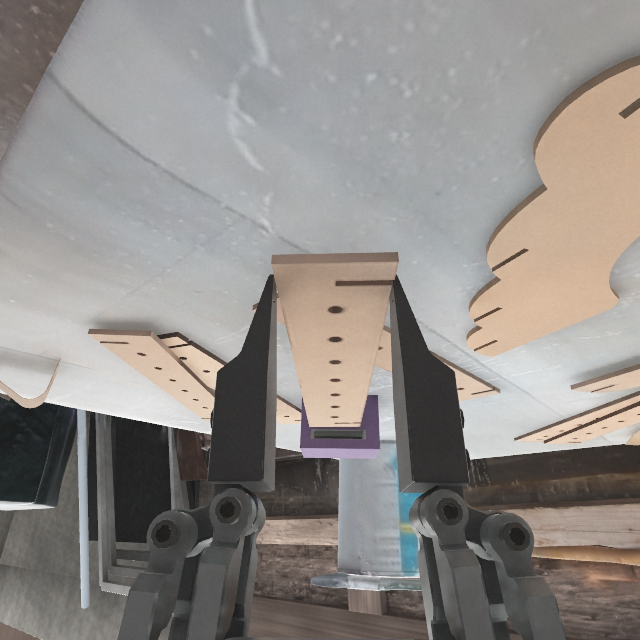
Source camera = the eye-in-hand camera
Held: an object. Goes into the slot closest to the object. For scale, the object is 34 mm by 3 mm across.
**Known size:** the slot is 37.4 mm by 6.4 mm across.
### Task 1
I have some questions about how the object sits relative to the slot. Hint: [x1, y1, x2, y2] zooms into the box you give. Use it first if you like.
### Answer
[280, 350, 380, 450]
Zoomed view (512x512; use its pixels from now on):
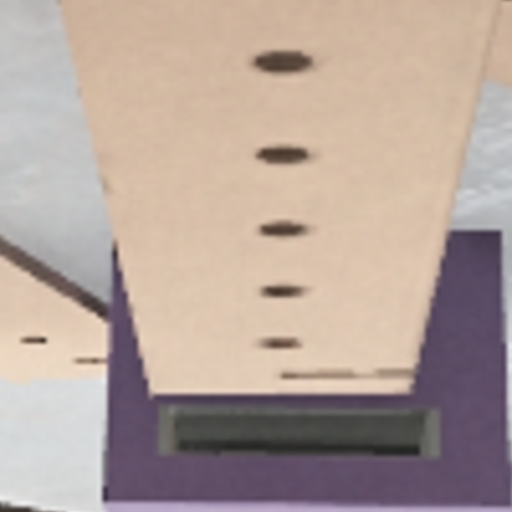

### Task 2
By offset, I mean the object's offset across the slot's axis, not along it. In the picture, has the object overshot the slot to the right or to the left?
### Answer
It has overshot to the left.

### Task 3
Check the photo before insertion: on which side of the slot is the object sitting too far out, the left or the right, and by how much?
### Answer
The left, 2.4 mm

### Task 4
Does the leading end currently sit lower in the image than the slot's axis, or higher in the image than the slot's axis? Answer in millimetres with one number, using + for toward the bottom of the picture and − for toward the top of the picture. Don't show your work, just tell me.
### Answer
0.4

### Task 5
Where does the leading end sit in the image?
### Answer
(280, 382)

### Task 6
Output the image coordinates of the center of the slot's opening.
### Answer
(298, 431)

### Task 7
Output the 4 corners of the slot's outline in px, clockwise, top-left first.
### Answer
(169, 407), (428, 410), (429, 455), (168, 452)

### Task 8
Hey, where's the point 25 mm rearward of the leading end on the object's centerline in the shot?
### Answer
(280, 335)

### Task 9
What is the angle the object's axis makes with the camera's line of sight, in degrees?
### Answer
13°

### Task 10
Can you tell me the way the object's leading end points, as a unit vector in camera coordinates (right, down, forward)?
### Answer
[0.03, 0.44, 0.90]

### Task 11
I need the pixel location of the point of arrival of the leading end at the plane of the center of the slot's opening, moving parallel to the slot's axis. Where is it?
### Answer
(281, 434)
